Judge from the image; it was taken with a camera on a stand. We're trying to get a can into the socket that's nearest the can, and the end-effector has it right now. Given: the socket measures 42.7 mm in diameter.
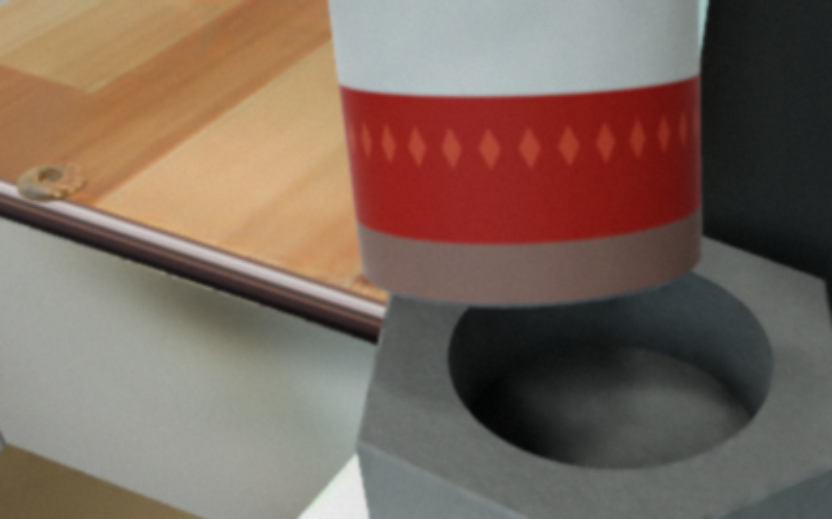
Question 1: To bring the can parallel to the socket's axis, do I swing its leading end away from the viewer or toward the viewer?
away
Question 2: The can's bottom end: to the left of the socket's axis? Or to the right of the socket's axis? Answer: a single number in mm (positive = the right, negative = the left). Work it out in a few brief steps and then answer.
Leading end at (534, 261), socket at (612, 352)
Gap along the axis ≈ 14.0 mm
Pushed straight in, it lands at (537, 349)
Its miss has a component of 75.5 px to the left
Scale that way ≈ 7.64 px/mm
Offset = 75.5 / 7.64 = 9.9 mm
So: -9.9
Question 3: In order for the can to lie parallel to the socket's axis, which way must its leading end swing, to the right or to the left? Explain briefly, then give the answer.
Leading end at (534, 261)
20 mm back along its center line: (523, 92)
If it were straight, that would be at (531, 113)
The difference has a component of 10.0 px to the left
At about 8.93 px/mm, that's 10.0 / 8.93 = 1.1 mm
Its back end leans asin(1.1 / 20) = 3° that way, so its leading end points to the right
So: left
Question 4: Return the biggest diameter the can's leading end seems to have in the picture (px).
340 px
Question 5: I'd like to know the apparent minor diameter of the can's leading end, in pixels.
85 px
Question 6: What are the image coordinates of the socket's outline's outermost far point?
(609, 255)
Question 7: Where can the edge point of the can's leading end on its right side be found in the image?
(701, 256)
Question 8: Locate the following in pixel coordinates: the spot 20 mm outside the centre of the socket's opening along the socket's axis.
(617, 224)
